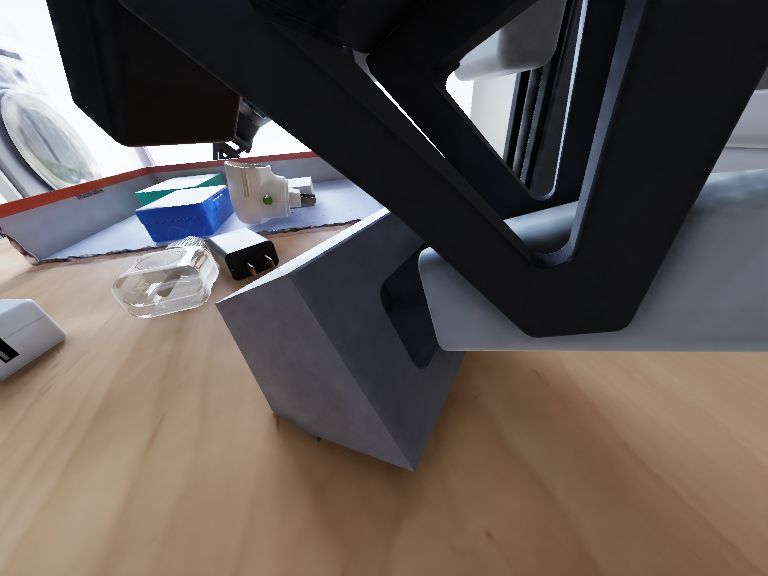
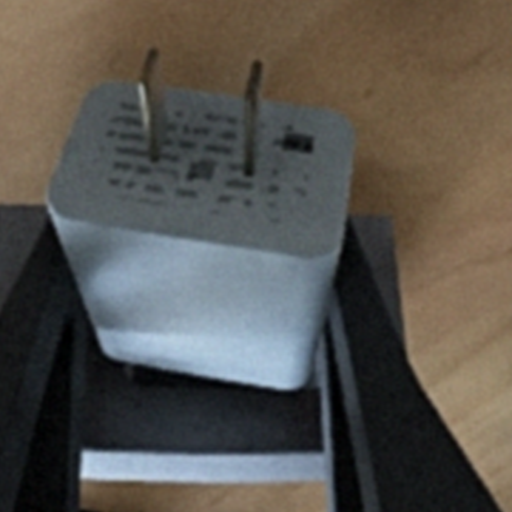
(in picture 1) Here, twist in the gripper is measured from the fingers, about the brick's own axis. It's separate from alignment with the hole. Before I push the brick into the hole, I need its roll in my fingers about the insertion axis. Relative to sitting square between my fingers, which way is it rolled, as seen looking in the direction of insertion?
Clockwise
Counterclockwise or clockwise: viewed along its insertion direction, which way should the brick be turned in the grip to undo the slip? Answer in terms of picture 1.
It should be turned counterclockwise in the grip.
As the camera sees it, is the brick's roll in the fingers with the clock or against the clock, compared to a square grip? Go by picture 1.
with the clock
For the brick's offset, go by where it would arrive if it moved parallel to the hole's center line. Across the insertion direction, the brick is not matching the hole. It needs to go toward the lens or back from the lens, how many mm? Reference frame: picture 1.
Toward the lens, 3 mm.
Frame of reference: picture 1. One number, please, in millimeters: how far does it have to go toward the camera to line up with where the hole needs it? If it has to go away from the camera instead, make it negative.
+3 mm
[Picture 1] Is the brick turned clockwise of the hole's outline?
Yes.
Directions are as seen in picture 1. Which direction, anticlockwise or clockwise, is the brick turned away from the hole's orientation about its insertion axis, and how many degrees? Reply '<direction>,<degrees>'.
clockwise,11
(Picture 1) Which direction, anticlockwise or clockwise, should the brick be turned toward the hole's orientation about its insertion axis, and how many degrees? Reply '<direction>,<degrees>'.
anticlockwise,11
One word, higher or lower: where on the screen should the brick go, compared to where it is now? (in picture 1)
lower
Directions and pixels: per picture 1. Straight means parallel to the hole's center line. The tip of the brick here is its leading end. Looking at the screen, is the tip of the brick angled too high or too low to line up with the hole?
Too high
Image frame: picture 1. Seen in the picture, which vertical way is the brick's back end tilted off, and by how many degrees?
Down, 3°
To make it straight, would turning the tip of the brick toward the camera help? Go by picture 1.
No
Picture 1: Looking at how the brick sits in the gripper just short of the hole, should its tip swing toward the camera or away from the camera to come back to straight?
Its tip should swing 7° away from the camera.
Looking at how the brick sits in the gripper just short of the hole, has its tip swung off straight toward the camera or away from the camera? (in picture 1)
Its tip has swung 7° toward the camera.
